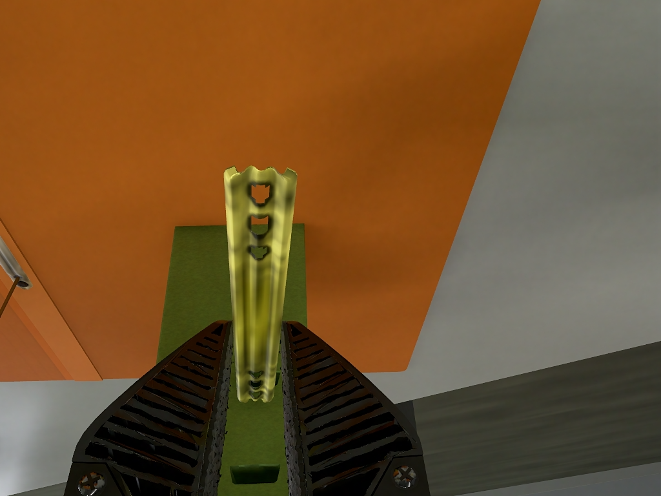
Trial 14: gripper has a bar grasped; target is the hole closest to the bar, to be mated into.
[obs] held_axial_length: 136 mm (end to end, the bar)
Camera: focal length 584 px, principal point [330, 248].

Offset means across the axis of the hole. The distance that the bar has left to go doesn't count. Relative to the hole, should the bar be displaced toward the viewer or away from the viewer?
Away from the viewer

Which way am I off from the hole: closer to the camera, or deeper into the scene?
Closer to the camera.

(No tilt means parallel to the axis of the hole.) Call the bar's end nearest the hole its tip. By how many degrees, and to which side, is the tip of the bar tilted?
4° to the left

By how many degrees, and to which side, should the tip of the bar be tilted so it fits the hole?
4° to the right

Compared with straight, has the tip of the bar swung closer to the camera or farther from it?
farther

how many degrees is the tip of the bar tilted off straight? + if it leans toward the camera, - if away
-6°

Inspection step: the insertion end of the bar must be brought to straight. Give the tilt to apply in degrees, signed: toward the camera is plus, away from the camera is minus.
6°

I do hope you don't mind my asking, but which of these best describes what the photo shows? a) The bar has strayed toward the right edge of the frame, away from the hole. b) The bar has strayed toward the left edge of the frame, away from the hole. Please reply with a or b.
b

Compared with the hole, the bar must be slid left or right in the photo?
Right
